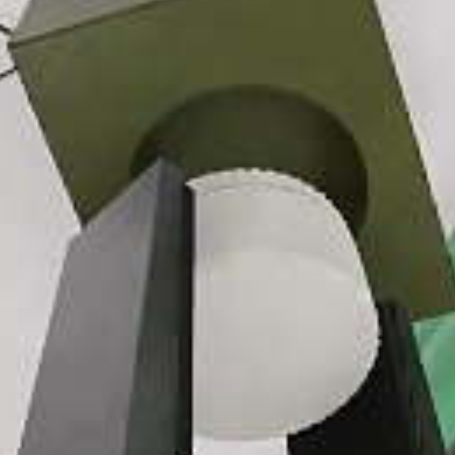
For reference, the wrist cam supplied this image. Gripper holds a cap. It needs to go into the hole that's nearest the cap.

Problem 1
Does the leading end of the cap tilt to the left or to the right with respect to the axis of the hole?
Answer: left
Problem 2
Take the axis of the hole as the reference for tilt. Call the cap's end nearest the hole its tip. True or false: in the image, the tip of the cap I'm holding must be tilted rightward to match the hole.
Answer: True
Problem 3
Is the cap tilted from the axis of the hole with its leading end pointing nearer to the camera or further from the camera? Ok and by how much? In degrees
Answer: nearer, 7°
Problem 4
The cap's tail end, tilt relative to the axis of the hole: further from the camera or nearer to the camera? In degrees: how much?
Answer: further, 7°
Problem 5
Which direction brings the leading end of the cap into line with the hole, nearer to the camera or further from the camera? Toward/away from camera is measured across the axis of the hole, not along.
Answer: nearer
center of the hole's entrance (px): [247, 194]
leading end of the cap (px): [237, 262]
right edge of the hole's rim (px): [369, 189]
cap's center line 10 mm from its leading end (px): [245, 310]
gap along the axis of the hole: 10 mm
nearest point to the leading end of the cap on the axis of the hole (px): [249, 230]
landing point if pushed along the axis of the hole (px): [235, 225]
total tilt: 9°
